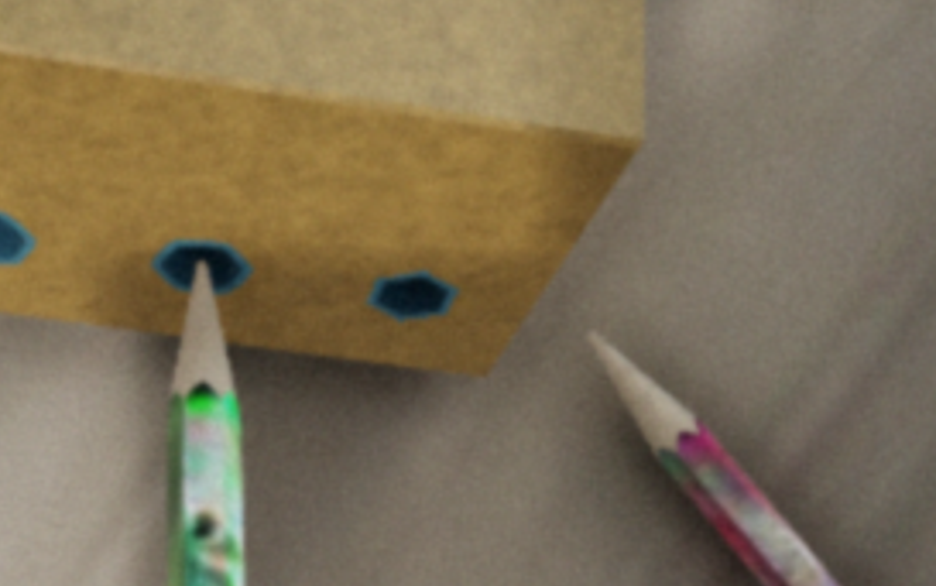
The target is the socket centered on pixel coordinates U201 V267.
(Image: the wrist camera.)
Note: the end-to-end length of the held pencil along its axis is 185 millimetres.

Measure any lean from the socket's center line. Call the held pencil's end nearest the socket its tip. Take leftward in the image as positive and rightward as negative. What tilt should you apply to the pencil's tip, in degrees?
-5°
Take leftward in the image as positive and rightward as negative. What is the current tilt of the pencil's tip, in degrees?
5°
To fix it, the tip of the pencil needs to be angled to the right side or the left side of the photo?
It needs to be angled to the right side.
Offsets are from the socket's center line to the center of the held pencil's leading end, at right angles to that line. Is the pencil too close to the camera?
Yes.
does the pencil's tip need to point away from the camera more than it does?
no
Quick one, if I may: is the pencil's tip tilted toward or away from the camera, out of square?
Away
